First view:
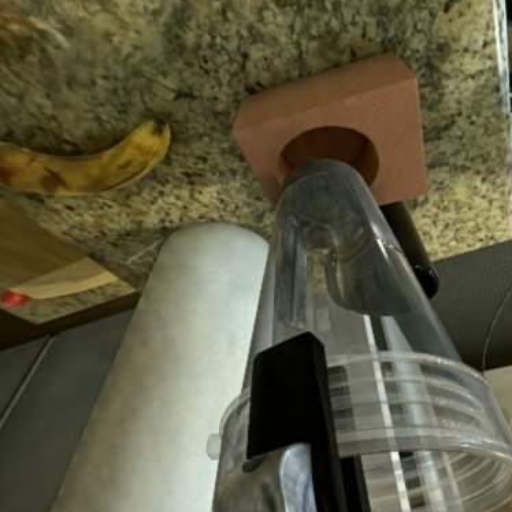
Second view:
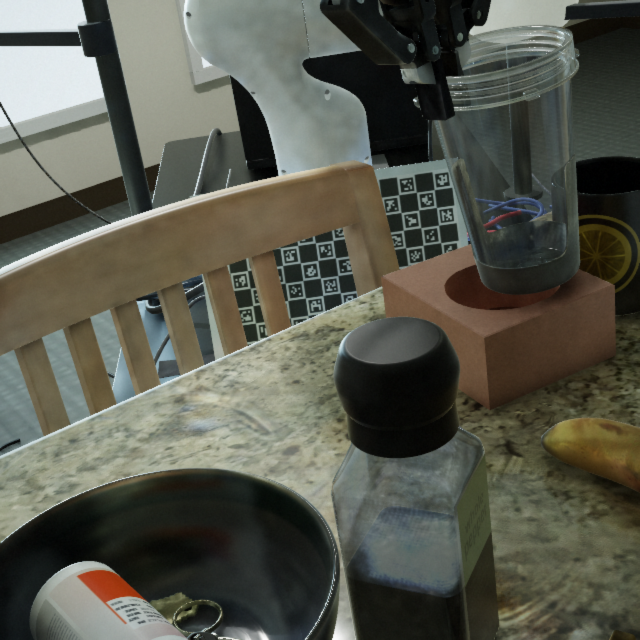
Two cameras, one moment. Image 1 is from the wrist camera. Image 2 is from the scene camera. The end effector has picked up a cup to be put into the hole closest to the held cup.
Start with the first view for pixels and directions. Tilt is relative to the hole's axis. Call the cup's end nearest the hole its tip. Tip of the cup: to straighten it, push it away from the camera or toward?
Toward

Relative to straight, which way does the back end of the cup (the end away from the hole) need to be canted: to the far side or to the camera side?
Far side

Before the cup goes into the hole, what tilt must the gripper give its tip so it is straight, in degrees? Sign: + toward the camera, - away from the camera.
+6°

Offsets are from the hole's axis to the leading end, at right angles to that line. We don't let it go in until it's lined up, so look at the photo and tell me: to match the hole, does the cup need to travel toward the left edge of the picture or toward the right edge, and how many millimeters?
Toward the right edge, 7.0 mm

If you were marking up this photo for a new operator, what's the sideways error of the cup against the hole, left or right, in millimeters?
Left, 7.0 mm

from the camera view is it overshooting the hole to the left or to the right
to the left

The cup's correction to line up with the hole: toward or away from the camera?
Toward

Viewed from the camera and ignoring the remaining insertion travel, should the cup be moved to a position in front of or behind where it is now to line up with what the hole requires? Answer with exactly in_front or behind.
in_front
